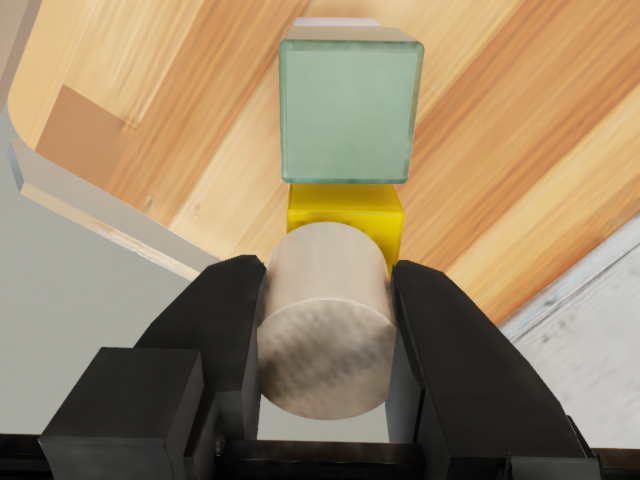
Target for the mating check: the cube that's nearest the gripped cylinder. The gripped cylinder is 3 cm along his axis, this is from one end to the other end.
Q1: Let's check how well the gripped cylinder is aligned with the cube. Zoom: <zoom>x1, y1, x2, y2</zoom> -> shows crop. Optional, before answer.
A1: <zoom>180, 160, 450, 430</zoom>
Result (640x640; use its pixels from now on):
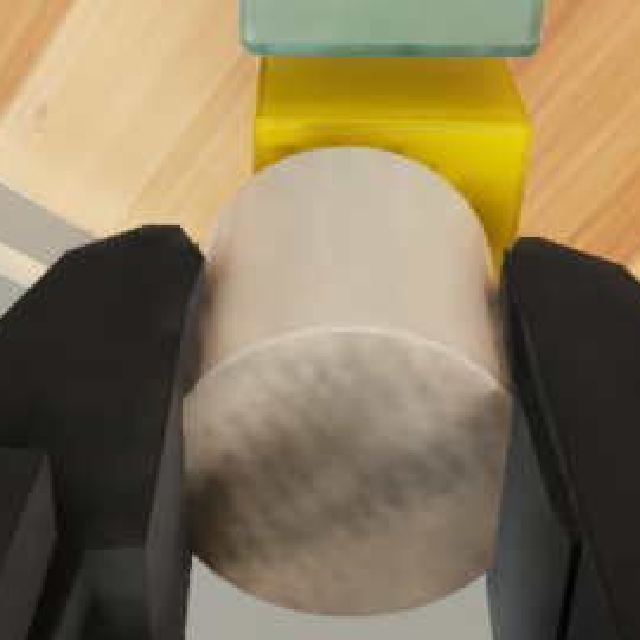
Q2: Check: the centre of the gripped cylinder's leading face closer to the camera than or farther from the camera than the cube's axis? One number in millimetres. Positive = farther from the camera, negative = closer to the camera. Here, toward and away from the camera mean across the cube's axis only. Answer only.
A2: -0.4
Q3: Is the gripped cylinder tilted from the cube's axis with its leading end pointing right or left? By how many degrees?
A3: 1 degree right
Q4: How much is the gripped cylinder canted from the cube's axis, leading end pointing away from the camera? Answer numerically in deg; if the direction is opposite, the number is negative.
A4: 4
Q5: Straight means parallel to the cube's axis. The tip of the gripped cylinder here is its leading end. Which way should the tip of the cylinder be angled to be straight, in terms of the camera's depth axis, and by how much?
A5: Toward the camera, 4°
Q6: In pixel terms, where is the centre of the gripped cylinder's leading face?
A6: [346, 274]
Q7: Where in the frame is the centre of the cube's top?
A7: [385, 242]
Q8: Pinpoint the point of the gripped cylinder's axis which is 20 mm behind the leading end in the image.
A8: [347, 401]
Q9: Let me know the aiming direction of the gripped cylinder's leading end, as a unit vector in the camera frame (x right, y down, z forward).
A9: [0.01, -0.46, 0.89]
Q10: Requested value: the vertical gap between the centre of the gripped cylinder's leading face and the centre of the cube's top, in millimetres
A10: 5.7
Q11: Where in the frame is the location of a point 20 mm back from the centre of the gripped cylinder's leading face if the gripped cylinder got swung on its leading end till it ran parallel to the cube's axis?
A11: [352, 413]
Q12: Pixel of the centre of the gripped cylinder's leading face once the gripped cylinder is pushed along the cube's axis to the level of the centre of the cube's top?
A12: [345, 242]
